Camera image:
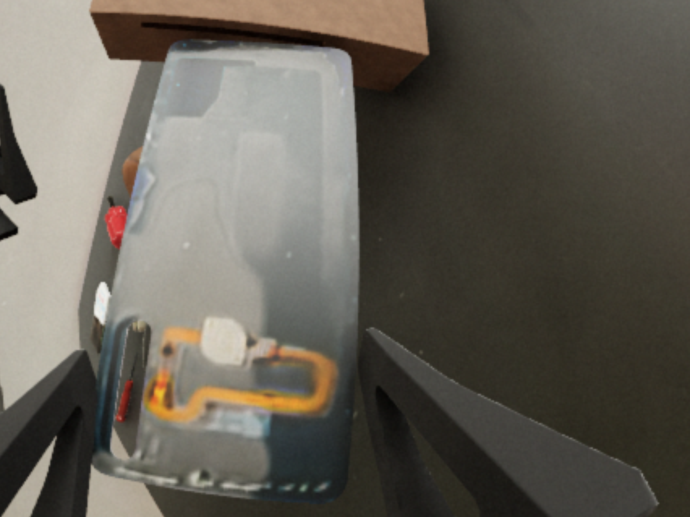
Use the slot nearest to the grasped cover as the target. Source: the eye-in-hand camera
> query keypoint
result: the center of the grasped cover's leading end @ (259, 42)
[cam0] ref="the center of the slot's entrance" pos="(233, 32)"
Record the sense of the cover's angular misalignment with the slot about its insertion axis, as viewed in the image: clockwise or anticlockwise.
anticlockwise
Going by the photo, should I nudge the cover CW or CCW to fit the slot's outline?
Nudge it 7.0° CW.
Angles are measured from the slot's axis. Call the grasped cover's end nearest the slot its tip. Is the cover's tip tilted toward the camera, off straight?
No.
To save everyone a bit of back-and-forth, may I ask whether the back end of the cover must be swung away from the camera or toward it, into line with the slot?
Away
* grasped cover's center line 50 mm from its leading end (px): (251, 142)
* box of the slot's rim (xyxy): [141, 22, 325, 46]
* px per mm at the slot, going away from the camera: 1.3
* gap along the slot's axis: 3.8 mm
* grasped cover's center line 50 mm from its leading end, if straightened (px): (249, 161)
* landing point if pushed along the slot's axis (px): (260, 34)
